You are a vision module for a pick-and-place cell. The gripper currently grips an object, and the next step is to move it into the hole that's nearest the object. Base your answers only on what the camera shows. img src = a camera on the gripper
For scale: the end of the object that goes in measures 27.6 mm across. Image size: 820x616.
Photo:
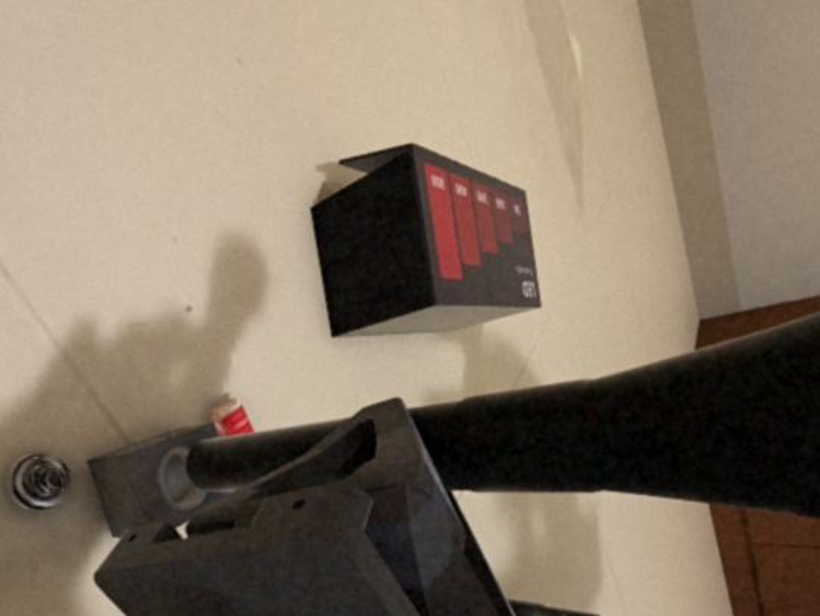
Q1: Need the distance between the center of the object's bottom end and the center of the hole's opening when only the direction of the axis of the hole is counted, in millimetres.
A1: 4
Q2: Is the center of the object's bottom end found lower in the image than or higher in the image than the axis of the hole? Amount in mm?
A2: 6 mm higher
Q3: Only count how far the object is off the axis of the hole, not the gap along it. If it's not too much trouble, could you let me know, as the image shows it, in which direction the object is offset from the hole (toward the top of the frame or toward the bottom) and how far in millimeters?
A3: Toward the top of the frame, 6 mm
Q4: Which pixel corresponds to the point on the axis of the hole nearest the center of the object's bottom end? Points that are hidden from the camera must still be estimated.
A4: (189, 477)
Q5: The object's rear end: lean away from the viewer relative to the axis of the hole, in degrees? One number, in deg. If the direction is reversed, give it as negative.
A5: -4
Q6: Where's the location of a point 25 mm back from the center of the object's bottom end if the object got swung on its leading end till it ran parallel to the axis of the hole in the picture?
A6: (238, 462)
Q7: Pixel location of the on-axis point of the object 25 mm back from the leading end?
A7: (235, 463)
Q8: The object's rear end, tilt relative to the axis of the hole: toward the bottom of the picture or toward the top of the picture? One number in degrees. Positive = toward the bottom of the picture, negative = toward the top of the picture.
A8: 0
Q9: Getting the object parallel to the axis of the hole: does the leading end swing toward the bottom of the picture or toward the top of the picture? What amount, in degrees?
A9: 0°
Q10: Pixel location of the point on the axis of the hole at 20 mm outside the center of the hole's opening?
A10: (208, 476)
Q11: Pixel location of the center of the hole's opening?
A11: (184, 478)
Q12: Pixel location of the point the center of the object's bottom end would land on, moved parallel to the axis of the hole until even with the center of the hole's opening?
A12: (203, 465)
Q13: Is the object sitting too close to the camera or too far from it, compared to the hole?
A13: Too far
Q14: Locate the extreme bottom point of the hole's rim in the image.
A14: (186, 506)
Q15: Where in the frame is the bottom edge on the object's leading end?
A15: (209, 491)
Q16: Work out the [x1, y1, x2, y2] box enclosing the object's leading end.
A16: [185, 439, 228, 491]
